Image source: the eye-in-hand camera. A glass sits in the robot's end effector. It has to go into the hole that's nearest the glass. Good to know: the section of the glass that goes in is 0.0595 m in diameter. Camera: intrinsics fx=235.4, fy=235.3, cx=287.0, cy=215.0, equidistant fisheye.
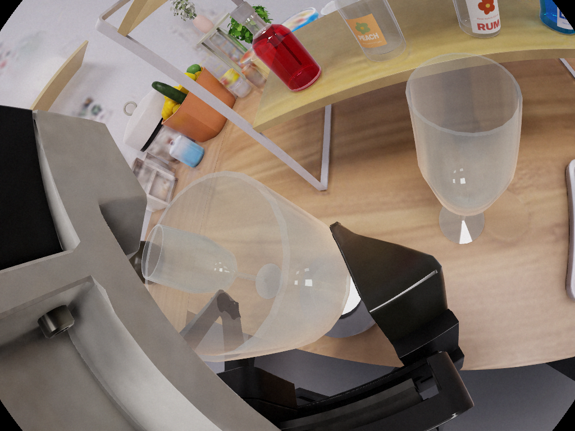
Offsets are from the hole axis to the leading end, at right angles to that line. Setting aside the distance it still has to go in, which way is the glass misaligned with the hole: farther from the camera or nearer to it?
Nearer
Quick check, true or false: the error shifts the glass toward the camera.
True
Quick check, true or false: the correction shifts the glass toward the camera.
False
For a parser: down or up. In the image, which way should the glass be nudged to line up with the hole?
down
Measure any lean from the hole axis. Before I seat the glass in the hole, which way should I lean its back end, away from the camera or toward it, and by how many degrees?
Away from the camera, by 13.6 degrees.
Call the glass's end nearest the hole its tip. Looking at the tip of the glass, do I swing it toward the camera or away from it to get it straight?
Toward
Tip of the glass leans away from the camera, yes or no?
Yes
